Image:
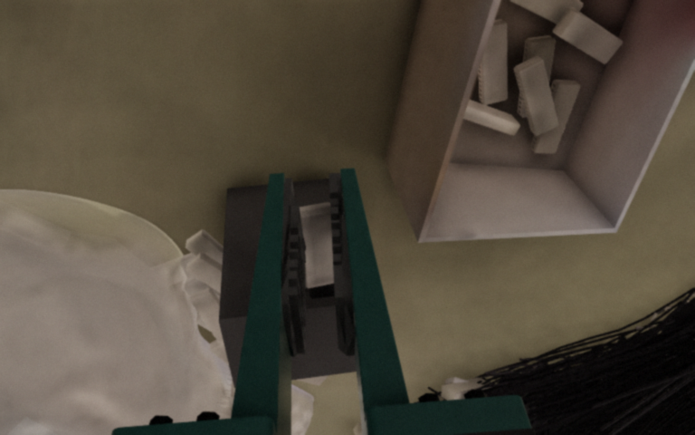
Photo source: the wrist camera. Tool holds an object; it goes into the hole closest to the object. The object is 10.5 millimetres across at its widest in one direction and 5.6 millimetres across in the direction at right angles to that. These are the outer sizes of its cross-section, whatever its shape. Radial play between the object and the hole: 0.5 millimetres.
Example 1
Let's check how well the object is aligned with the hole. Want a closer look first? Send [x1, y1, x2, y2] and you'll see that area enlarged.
[260, 150, 430, 320]
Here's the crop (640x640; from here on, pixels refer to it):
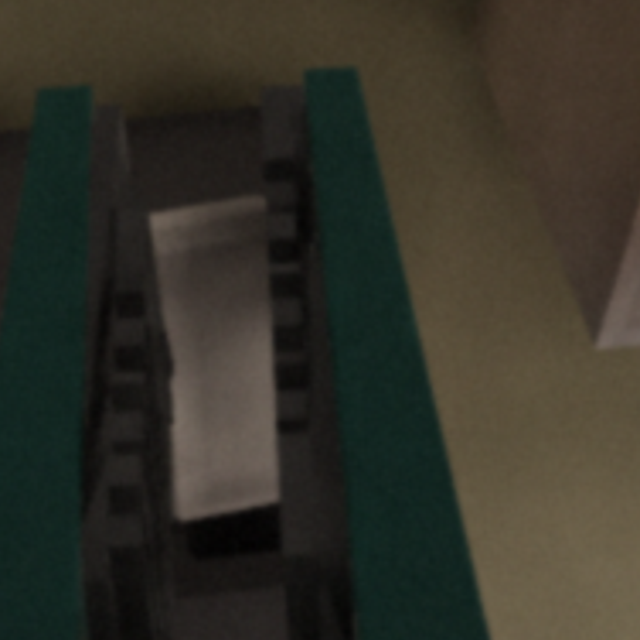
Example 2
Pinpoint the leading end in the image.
[226, 493]
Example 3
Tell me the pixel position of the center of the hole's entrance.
[250, 527]
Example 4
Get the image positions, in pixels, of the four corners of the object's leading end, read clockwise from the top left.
[163, 483], [275, 460], [290, 504], [175, 528]
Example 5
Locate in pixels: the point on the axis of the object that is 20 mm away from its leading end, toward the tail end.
[216, 332]
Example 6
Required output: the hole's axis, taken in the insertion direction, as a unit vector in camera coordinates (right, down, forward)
[0.02, 0.80, 0.60]
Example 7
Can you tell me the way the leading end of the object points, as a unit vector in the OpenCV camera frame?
[0.01, 0.75, 0.66]
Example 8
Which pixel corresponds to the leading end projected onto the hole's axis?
[249, 516]
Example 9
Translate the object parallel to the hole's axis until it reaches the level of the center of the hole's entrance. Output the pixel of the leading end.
[227, 504]
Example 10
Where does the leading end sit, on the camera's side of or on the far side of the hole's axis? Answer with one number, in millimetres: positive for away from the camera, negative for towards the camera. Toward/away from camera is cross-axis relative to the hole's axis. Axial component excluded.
+3.2
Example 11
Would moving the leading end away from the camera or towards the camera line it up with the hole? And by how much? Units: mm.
3.2 mm towards
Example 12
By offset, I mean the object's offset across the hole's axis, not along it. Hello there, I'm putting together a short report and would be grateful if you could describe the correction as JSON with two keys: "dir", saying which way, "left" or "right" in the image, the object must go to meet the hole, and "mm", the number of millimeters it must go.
{"dir": "right", "mm": 1.9}
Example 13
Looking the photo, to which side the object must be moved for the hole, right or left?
Right
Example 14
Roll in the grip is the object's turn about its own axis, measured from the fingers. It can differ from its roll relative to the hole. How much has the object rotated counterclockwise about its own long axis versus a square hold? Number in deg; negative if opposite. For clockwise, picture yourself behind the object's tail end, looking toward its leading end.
+11.0
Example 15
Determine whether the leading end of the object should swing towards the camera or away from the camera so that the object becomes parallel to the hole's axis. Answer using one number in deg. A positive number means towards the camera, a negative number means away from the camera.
+4.7
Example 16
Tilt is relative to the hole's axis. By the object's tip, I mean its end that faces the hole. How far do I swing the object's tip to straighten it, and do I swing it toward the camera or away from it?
4.7°, toward the camera
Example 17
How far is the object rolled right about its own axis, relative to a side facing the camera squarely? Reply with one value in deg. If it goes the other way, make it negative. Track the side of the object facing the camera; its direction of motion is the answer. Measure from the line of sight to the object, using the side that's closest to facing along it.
+10.2
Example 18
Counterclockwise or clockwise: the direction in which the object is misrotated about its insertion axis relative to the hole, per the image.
counterclockwise
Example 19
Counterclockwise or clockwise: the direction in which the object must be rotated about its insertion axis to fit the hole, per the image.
clockwise
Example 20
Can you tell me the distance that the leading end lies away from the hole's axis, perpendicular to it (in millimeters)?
3.7
